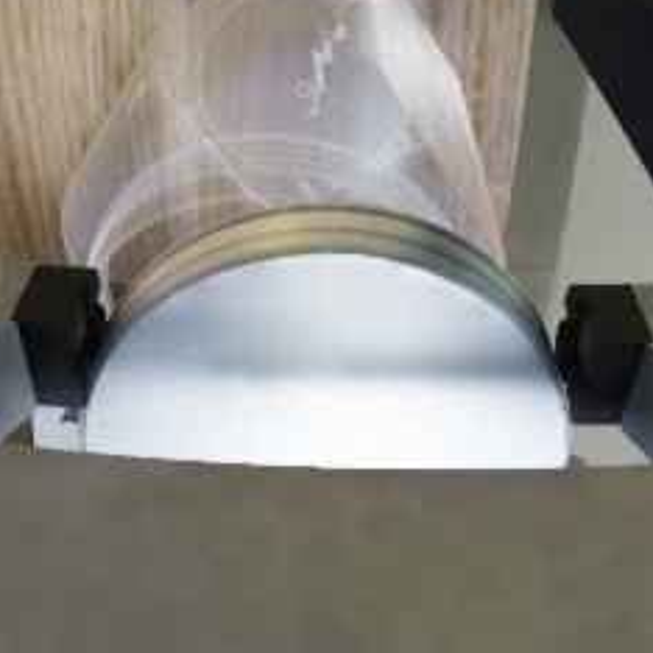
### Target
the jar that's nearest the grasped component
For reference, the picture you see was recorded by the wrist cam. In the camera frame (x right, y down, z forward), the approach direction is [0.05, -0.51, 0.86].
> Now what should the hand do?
Tilt the grasped component's back end 10° away from the viewer, pivoting on its leading end. Shift the grasped component 11 mm to the left. Then push it straight on.
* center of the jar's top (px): (268, 363)
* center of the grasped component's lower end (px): (325, 417)
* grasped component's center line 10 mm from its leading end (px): (324, 452)
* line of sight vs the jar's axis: 43°
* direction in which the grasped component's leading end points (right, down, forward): [0.02, -0.36, 0.93]
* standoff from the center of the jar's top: 13 mm
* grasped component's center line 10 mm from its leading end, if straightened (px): (323, 459)
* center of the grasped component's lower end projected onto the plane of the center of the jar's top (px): (327, 367)
